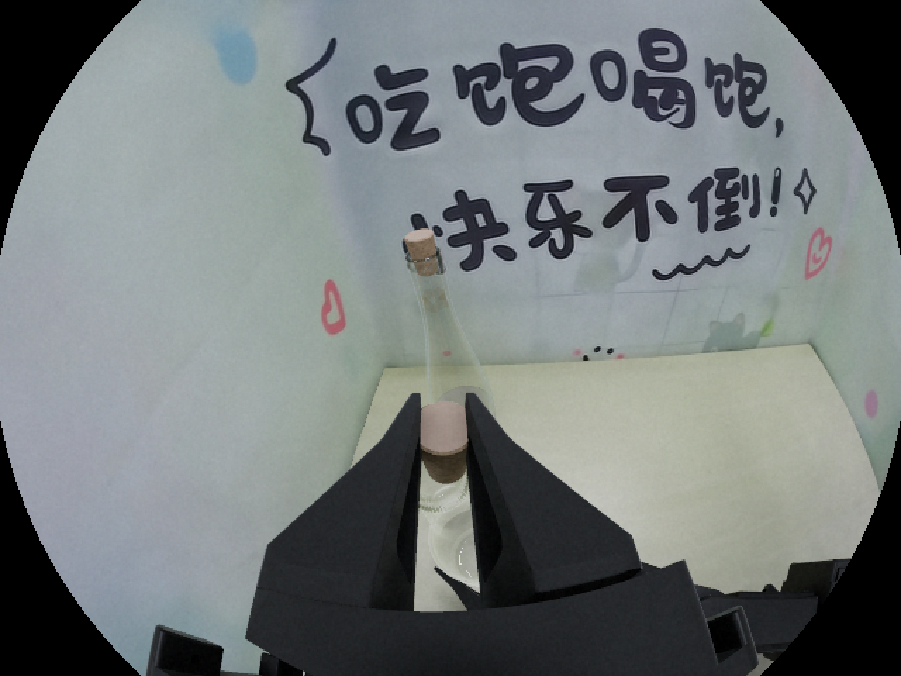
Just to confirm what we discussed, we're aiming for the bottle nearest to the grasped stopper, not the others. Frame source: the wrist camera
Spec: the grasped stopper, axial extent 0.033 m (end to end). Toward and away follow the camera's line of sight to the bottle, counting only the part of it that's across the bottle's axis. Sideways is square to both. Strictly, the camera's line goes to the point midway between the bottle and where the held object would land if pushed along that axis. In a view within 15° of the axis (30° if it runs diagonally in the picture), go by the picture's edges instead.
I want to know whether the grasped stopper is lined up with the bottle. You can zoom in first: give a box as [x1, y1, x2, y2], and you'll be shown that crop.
[390, 380, 540, 530]
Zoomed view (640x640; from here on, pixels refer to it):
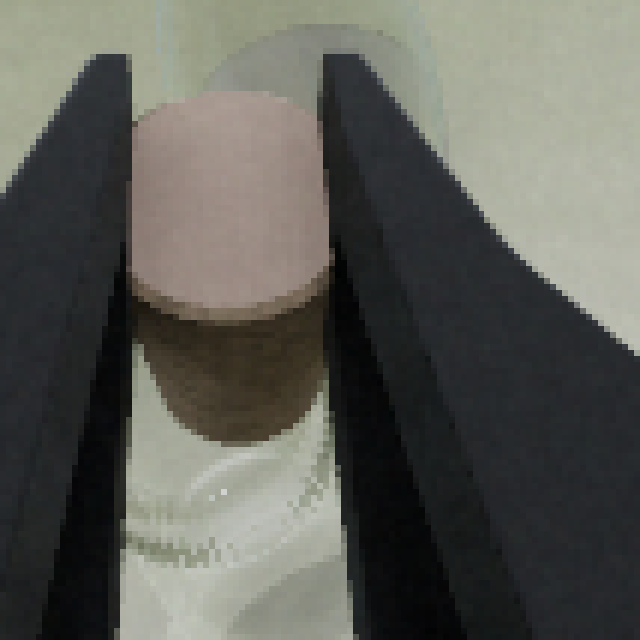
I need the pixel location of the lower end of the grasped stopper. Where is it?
(239, 373)
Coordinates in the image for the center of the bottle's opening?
(175, 391)
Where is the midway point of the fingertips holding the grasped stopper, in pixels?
(225, 108)
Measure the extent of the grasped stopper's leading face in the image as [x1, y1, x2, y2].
[156, 301, 323, 448]
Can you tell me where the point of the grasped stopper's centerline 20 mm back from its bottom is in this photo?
(232, 276)
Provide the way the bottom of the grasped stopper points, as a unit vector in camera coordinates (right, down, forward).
[0.02, 0.76, 0.65]
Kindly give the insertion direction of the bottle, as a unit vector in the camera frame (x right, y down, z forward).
[0.18, 0.73, 0.66]
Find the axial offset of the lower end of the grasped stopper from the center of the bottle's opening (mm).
2.6 mm
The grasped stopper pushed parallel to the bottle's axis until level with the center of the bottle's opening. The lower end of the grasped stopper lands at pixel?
(244, 383)
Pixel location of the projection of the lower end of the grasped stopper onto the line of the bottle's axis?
(169, 381)
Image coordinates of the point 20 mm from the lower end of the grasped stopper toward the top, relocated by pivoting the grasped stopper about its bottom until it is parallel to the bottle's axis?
(197, 281)
